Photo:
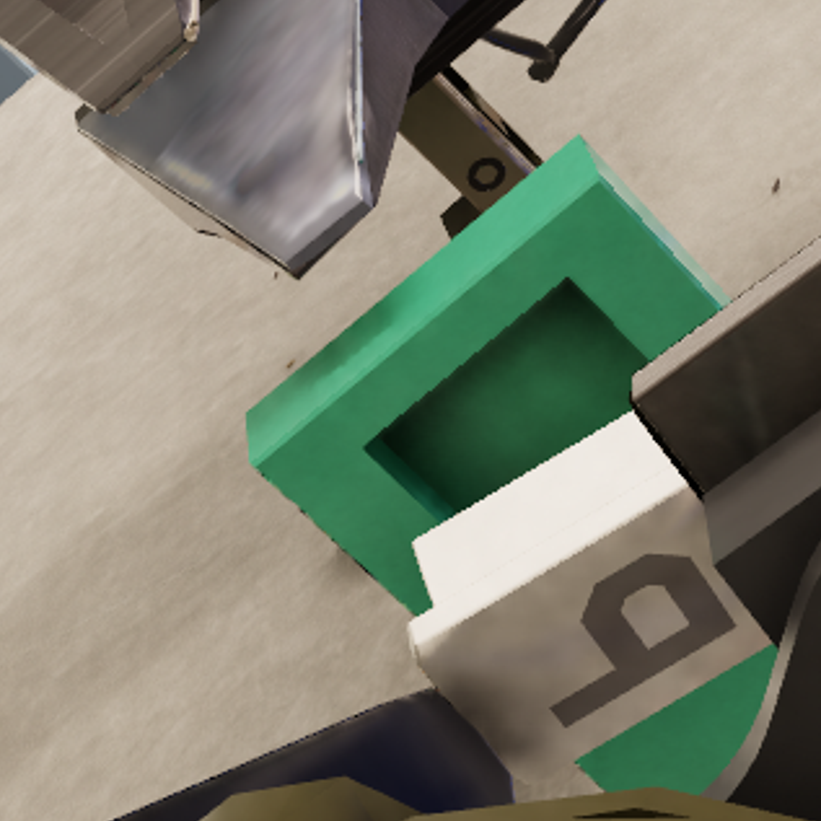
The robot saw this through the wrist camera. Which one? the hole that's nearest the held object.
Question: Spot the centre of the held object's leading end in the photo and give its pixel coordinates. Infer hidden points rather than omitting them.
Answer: (581, 547)
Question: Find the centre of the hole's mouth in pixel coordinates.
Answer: (546, 444)
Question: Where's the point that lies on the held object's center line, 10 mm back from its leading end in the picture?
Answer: (615, 625)
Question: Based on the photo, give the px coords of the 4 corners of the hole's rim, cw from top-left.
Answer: (361, 447), (568, 275), (726, 441), (525, 604)
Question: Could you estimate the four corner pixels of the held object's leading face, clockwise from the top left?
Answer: (409, 540), (643, 401), (742, 553), (523, 683)
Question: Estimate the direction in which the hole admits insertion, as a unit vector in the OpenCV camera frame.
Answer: [-0.16, -0.35, 0.92]
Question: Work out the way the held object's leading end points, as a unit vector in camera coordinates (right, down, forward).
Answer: [-0.27, -0.49, 0.82]
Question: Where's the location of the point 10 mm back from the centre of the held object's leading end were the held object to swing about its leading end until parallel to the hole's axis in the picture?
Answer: (602, 611)
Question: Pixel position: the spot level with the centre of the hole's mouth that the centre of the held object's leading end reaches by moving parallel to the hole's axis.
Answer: (536, 414)
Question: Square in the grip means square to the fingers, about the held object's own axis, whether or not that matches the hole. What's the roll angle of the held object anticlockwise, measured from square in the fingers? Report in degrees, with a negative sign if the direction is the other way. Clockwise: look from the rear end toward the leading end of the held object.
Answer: -7
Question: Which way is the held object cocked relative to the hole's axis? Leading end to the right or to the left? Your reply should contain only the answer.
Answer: left
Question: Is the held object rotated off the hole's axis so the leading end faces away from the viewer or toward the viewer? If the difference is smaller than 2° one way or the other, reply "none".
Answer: toward
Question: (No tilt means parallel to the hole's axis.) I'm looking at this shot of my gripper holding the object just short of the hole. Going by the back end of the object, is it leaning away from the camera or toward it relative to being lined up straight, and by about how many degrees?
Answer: Away from the camera, 12°
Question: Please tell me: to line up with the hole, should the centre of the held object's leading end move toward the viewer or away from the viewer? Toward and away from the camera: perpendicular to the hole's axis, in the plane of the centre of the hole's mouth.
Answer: away
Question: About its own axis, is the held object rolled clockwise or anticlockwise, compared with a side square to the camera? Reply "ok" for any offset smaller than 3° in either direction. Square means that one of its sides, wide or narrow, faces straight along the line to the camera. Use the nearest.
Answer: anticlockwise
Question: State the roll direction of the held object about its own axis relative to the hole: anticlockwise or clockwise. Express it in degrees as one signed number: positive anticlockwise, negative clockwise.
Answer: -10
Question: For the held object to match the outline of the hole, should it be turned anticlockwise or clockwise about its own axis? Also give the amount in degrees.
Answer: anticlockwise, 10°
